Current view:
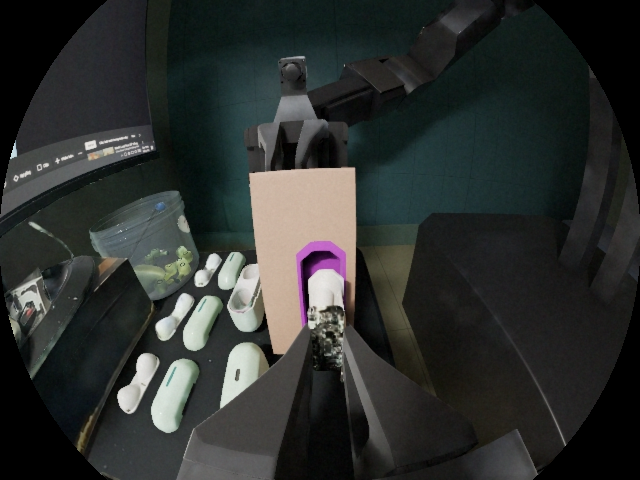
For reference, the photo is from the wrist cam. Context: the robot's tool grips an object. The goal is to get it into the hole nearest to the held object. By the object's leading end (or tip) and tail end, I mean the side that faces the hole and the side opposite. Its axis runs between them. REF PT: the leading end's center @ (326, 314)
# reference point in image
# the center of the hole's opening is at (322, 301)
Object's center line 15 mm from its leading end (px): (327, 333)
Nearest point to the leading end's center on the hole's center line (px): (323, 309)
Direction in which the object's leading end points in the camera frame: [0.00, -0.34, 0.94]

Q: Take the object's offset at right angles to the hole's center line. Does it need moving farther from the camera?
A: No.

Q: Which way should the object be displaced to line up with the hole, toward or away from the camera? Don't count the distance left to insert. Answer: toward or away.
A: toward

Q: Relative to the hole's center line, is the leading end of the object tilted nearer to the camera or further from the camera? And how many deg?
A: Nearer, 5 deg

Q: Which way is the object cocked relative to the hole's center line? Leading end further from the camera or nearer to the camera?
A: Nearer
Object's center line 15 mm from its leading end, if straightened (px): (327, 331)
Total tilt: 5 deg
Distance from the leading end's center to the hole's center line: 3.7 mm
